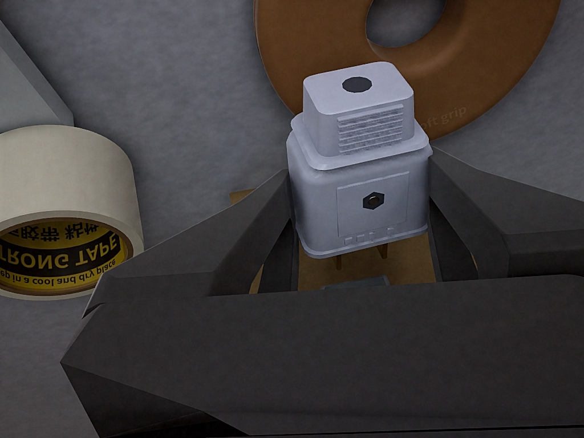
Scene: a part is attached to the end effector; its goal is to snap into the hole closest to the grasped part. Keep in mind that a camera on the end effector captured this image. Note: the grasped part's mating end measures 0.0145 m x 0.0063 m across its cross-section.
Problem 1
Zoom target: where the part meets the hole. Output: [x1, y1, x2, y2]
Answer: [220, 90, 530, 400]
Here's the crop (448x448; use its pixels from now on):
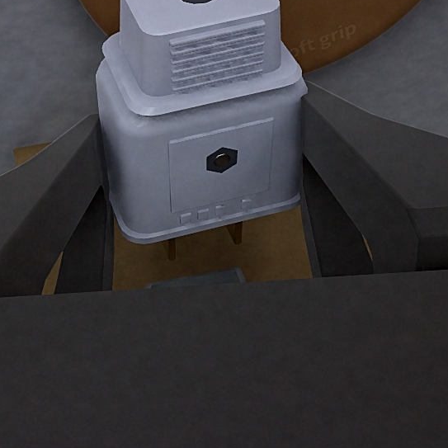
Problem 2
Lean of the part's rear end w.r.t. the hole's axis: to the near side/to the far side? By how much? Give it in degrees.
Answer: Near side, 1°
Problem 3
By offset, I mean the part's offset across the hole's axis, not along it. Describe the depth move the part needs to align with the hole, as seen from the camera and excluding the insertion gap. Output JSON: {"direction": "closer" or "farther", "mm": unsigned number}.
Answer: {"direction": "closer", "mm": 3.2}
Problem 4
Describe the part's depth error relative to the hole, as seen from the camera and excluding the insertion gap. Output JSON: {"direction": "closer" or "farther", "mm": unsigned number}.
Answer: {"direction": "farther", "mm": 3.2}
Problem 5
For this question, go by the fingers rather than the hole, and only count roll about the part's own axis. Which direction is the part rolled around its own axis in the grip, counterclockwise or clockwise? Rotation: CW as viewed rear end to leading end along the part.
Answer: Counterclockwise
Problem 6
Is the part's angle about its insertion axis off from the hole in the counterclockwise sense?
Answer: Yes.
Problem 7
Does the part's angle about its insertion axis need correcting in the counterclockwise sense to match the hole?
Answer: No.
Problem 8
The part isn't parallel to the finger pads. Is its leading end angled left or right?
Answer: Left
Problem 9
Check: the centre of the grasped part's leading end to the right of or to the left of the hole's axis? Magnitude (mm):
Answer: Right, 0.2 mm
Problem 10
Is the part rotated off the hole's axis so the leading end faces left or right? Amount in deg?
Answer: Right, 1°
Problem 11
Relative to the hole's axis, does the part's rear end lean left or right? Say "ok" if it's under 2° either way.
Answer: ok
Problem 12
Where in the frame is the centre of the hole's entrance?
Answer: [199, 294]
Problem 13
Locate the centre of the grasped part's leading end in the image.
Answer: [200, 241]
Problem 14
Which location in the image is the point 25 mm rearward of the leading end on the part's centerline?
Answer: [199, 142]
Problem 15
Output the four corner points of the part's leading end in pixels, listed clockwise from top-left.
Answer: [159, 239], [231, 221], [242, 244], [169, 262]
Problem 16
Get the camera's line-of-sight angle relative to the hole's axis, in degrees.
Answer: 41°
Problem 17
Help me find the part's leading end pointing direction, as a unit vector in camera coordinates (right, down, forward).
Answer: [0.08, 0.72, 0.68]
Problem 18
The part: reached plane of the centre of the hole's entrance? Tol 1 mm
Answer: No
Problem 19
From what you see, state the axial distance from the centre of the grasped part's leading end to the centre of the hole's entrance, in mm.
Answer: 11.6 mm
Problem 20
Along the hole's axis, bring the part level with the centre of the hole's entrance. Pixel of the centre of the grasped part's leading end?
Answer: [200, 282]
